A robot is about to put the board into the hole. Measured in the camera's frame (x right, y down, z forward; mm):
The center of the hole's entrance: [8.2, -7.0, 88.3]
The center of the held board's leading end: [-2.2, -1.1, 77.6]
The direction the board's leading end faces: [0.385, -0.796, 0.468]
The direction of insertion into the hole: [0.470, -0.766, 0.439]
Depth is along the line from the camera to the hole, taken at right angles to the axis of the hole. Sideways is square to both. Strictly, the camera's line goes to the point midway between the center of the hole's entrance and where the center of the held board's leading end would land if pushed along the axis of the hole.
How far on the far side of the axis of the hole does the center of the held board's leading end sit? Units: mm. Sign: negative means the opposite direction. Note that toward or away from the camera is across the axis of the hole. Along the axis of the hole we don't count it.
-5.0

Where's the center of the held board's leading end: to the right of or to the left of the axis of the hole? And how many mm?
5.8 mm left

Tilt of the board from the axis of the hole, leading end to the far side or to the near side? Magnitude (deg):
2 degrees to the far side

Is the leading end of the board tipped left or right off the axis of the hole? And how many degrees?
5 degrees left
